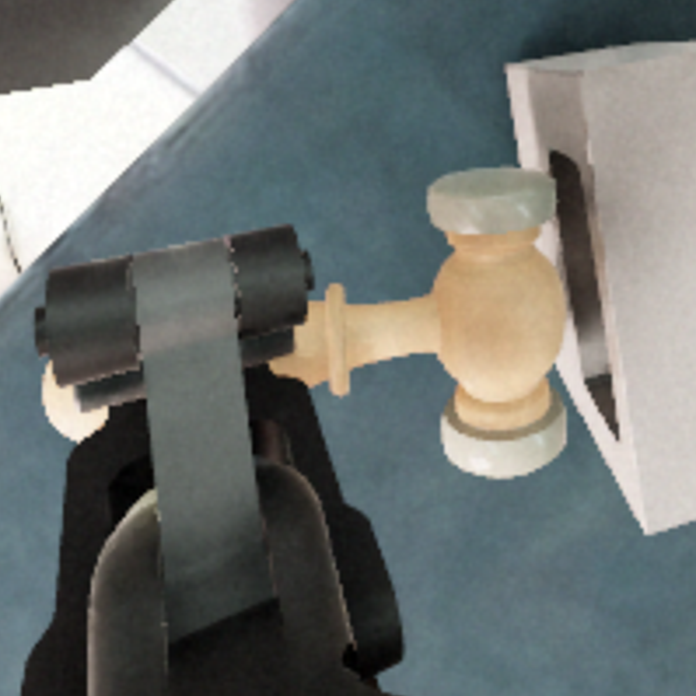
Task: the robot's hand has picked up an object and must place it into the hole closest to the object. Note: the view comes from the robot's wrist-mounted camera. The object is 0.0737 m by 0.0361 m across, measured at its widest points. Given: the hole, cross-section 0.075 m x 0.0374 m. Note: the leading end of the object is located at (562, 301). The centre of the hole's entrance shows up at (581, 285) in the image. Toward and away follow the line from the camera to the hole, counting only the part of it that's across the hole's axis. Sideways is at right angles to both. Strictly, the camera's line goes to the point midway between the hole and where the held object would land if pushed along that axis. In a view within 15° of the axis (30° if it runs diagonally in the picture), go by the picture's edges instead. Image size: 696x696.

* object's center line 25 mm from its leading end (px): (473, 315)
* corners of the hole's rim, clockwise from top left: (545, 143), (580, 163), (623, 454), (582, 383)
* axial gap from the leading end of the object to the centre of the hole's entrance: 5.9 mm
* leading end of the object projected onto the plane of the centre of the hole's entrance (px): (582, 296)
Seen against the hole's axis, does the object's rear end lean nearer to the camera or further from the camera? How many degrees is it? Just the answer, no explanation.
6 degrees nearer
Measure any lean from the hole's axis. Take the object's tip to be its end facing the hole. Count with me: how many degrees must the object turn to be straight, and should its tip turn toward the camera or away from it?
6 degrees, toward the camera.
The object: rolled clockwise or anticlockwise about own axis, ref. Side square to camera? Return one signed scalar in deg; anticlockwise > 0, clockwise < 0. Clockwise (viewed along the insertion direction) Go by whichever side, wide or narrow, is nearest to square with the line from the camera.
-23
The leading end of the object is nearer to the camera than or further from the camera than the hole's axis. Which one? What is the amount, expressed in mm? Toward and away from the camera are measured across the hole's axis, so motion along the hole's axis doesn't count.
Can't tell exactly from this view: somewhere between 12.0 mm nearer and 7.0 mm further. A closer look or another angle would help.
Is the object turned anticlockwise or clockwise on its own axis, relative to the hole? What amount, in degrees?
1 degree clockwise
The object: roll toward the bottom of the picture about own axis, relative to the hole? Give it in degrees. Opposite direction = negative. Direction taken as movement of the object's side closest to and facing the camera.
+1
